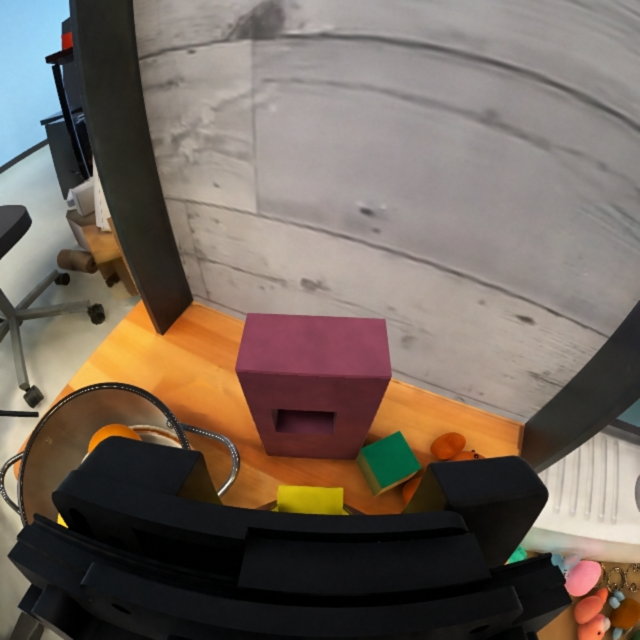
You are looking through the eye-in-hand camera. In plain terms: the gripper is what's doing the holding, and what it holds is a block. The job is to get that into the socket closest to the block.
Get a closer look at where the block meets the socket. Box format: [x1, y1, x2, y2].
[210, 350, 390, 530]
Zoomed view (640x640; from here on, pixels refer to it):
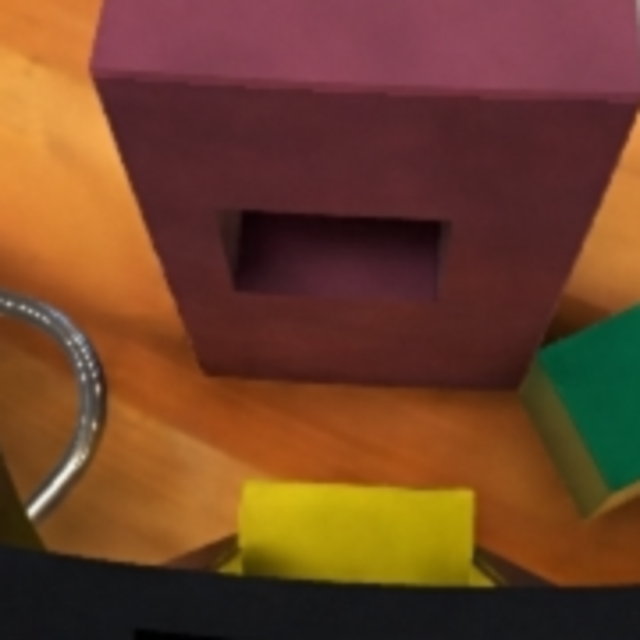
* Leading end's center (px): [360, 494]
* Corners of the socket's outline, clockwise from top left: [213, 207], [452, 220], [437, 302], [234, 292]
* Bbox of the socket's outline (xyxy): [213, 207, 452, 302]
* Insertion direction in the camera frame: [0.03, -0.76, 0.65]
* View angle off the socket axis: 68°
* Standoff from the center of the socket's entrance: 34.7 mm
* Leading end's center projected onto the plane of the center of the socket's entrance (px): [371, 268]
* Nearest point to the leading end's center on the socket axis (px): [320, 488]
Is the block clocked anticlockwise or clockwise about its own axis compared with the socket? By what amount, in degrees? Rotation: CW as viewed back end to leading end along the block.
Anticlockwise, 1°
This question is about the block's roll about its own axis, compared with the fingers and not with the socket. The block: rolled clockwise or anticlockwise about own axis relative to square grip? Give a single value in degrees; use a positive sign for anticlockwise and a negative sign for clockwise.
2
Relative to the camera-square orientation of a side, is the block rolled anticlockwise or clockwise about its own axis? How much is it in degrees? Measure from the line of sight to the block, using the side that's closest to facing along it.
Anticlockwise, 2°
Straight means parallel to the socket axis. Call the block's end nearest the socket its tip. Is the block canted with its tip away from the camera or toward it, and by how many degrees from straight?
Tip toward the camera, 6°
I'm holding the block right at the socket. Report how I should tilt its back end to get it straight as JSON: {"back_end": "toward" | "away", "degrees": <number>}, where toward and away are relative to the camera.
{"back_end": "toward", "degrees": 6}
